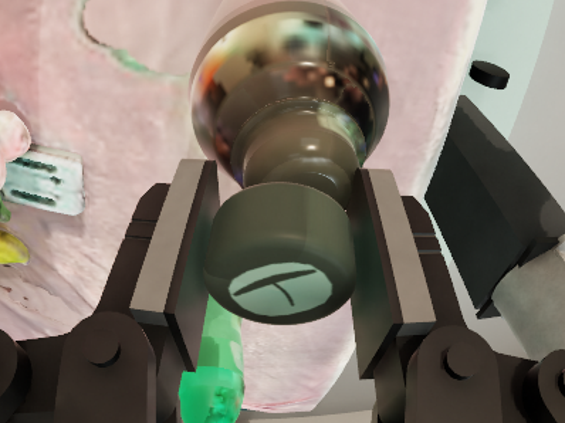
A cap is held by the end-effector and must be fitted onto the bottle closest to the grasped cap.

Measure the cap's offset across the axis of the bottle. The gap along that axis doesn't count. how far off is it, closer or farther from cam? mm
farther, 5 mm

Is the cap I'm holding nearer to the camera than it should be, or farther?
It's farther than it should be.

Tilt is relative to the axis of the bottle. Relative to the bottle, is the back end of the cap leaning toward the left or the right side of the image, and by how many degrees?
Toward the left side, 5.1 degrees

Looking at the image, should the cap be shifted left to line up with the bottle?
No

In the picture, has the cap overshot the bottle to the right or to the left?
It has overshot to the left.

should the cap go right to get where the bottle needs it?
yes
